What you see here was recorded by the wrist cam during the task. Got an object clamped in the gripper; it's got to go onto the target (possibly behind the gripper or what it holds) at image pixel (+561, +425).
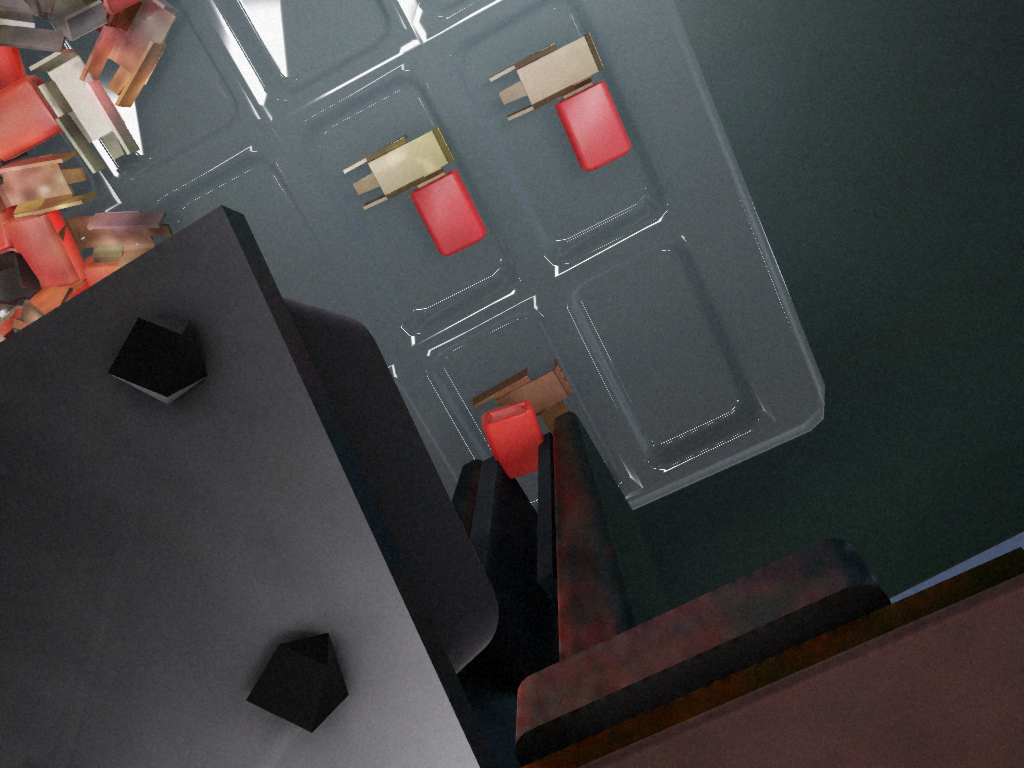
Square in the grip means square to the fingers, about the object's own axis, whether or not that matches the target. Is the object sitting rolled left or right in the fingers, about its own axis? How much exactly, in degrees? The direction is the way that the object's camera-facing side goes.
right, 13°
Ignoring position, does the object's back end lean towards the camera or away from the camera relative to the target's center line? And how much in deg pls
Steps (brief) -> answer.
If it were straight, the object would be seen about 24° from end-on
It's seen about 35° from end-on
Its back end leans 35 - 24 = 11° away from the camera, so its leading end points towards the camera
Answer: away, 11°
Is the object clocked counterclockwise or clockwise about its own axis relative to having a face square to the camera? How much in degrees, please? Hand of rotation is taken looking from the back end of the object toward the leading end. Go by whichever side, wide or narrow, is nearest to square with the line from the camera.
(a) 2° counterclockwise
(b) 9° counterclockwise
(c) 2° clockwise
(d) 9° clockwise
b
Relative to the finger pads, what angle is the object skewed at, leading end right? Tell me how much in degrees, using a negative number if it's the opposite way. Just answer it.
0
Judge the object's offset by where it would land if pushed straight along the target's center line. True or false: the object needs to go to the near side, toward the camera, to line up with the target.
False
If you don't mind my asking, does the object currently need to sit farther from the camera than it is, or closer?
farther
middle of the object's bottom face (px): x=515, y=432
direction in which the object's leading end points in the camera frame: [-0.09, -0.51, 0.85]
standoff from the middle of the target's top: 10.2 mm
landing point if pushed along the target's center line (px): x=513, y=407
